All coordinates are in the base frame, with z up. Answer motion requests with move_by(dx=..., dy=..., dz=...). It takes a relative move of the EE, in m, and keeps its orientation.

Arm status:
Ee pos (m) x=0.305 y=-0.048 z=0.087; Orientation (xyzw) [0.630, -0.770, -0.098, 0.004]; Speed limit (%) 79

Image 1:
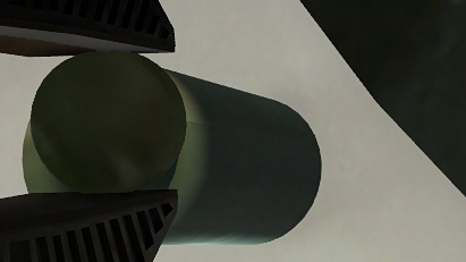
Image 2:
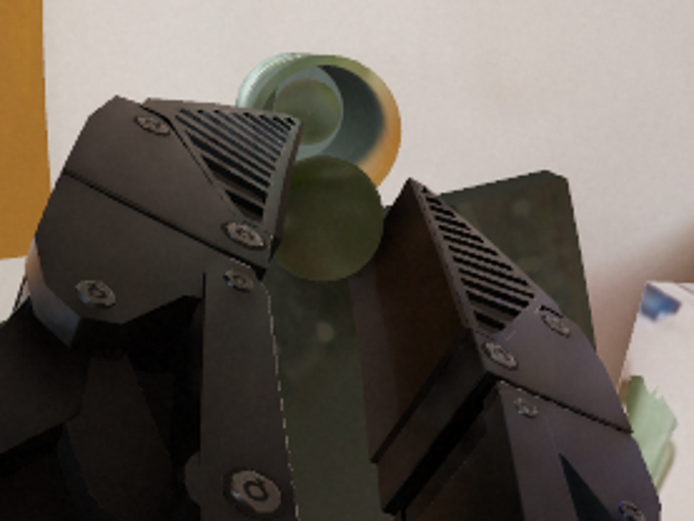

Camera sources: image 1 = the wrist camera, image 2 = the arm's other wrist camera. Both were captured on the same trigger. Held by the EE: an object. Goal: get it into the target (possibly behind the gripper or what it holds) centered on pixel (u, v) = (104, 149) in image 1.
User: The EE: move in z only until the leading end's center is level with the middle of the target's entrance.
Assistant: move_by(dx=0.000, dy=0.000, dz=-0.020)

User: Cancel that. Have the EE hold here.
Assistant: move_by(dx=0.000, dy=0.000, dz=0.000)
